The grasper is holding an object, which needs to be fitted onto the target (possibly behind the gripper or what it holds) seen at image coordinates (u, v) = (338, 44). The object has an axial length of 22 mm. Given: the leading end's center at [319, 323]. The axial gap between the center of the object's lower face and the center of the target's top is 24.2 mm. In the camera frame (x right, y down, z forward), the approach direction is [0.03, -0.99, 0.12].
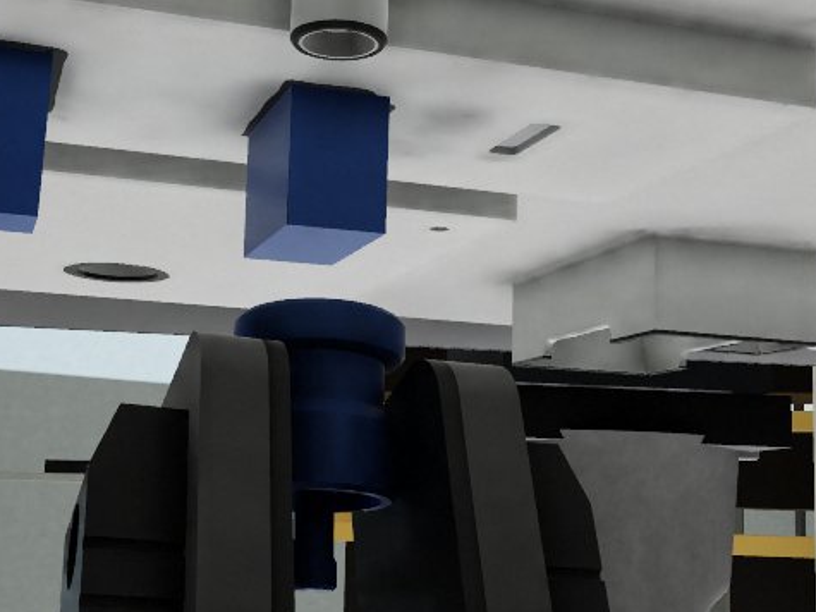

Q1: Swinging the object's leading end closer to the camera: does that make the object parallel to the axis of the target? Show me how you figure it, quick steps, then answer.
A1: If it were straight, the object would be seen about 82° from end-on
It's seen about 73° from end-on
Its back end leans 82 - 73 = 9° closer to the camera, so its leading end points farther from the camera
Answer: yes
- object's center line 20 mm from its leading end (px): [313, 564]
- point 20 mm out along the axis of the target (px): [331, 274]
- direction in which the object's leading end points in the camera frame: [0.02, -0.96, 0.27]
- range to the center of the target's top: 11.2 cm
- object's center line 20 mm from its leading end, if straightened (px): [312, 565]
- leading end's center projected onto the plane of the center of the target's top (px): [328, 45]
